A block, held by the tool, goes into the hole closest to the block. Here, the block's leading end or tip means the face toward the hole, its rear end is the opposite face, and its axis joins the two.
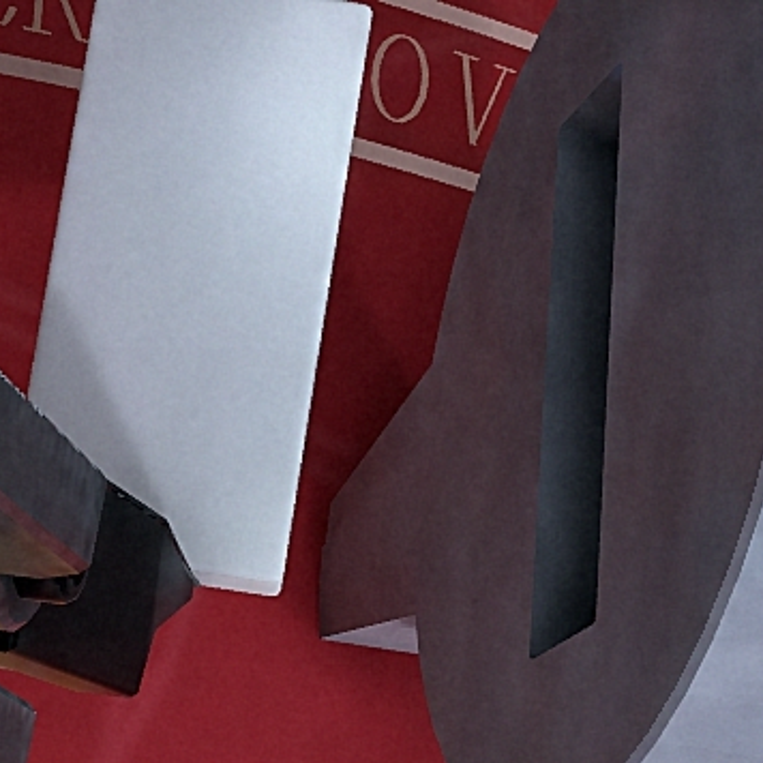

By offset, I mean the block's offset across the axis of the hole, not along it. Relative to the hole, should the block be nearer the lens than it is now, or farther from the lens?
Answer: Farther

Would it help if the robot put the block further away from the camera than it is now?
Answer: Yes

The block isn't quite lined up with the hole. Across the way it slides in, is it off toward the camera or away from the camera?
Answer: toward

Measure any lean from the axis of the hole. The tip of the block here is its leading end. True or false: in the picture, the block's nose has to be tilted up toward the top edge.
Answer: False

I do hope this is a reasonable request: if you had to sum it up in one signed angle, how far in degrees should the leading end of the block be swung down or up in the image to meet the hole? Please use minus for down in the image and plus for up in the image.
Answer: -2.1°

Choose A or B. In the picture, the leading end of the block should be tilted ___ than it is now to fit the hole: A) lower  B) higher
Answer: A

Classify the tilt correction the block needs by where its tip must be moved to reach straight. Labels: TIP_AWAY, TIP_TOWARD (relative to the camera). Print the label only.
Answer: TIP_AWAY

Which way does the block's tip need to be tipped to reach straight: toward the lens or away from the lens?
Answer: Away from the lens, by 14.4°.

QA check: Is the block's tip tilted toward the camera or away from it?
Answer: The tip is tilted 14.4° toward the camera.
